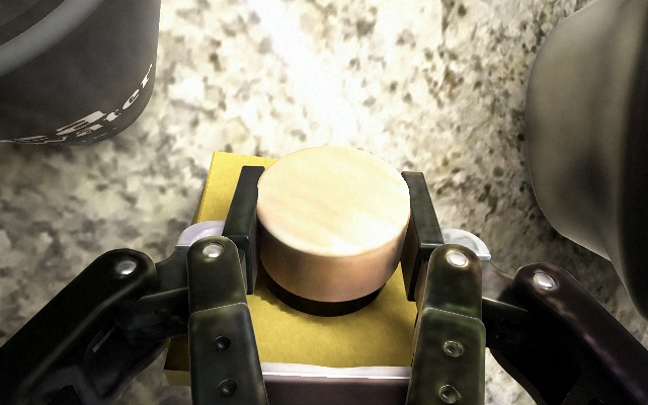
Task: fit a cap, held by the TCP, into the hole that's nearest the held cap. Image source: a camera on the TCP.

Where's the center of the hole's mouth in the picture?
(323, 250)
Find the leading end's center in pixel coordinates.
(329, 242)
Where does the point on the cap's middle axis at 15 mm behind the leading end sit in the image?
(331, 210)
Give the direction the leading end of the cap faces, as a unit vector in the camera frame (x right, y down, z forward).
[-0.03, 0.72, 0.69]
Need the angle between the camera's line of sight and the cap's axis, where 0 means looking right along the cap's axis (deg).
41
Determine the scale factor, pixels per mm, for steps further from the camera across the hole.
2.4
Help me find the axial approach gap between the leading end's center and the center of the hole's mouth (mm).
10
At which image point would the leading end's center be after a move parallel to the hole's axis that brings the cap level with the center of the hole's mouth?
(324, 257)
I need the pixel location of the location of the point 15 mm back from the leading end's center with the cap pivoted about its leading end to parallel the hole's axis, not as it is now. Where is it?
(338, 217)
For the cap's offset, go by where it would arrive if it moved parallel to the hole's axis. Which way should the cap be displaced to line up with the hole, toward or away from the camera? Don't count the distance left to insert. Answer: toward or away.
away
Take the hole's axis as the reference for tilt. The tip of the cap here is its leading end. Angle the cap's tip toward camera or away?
away
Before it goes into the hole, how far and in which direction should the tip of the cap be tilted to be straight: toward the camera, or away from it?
7° away from the camera
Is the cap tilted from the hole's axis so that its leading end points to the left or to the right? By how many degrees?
11° right
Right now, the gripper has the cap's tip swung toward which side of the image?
Right
